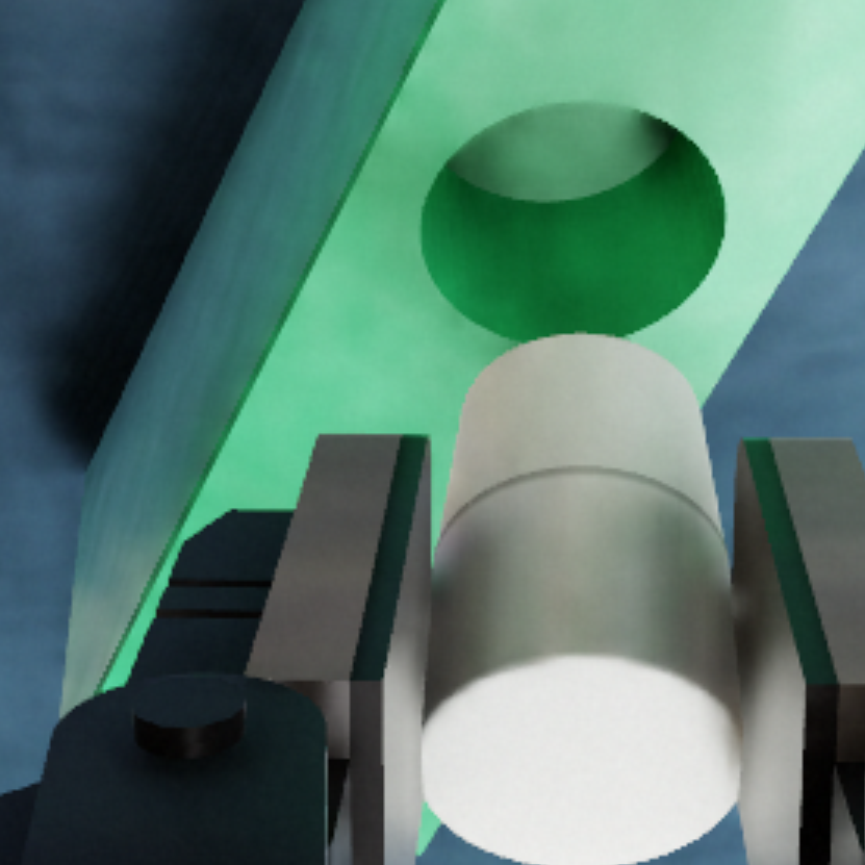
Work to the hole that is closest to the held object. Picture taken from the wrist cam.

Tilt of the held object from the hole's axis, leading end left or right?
right
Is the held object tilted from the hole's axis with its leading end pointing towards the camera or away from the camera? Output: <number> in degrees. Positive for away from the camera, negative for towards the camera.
-2
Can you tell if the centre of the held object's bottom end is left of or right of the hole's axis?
left
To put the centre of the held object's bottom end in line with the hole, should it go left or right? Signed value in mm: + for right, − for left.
1.4
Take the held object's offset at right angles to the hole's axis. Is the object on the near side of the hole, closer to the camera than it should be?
No
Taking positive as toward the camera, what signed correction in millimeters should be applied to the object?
+8.0 mm
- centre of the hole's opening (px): (573, 228)
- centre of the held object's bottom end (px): (580, 418)
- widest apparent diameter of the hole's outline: 307 px
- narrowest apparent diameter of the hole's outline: 243 px
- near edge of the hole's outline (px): (556, 103)
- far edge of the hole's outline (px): (589, 344)
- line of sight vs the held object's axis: 45°
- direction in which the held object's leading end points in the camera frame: [-0.01, -0.62, 0.79]
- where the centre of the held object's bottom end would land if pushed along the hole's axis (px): (567, 316)
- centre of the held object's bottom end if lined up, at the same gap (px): (588, 328)
